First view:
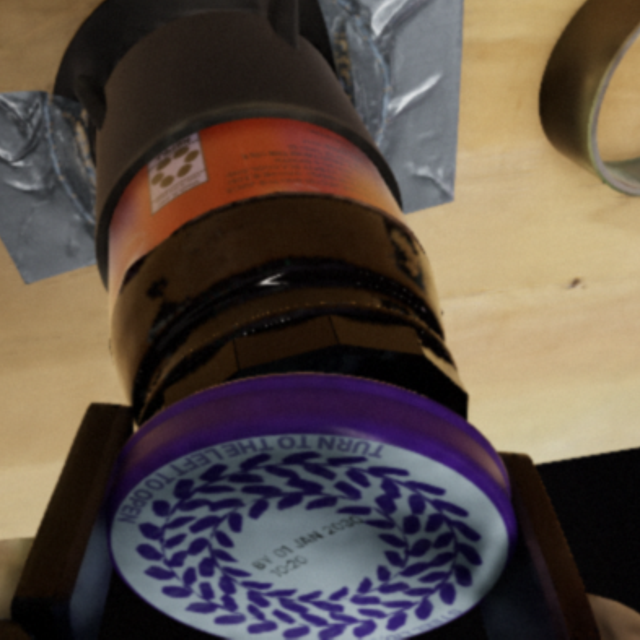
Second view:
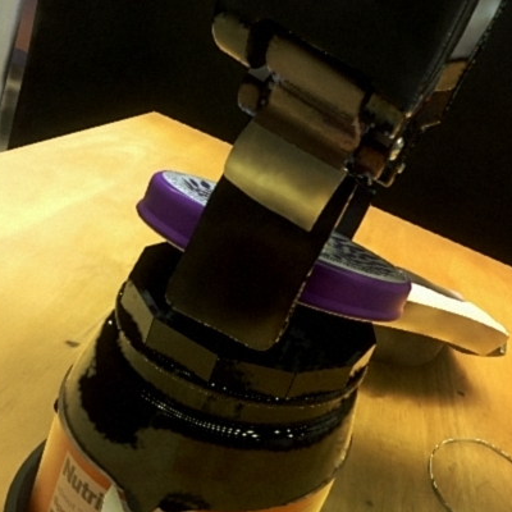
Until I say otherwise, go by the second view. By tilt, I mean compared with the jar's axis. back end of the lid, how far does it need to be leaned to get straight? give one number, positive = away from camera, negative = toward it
-13.5°
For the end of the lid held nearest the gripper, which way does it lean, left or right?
right
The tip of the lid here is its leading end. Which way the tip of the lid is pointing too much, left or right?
It points too much to the left.
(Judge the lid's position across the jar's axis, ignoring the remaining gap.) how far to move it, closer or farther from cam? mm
closer, 2.8 mm
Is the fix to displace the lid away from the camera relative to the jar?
No
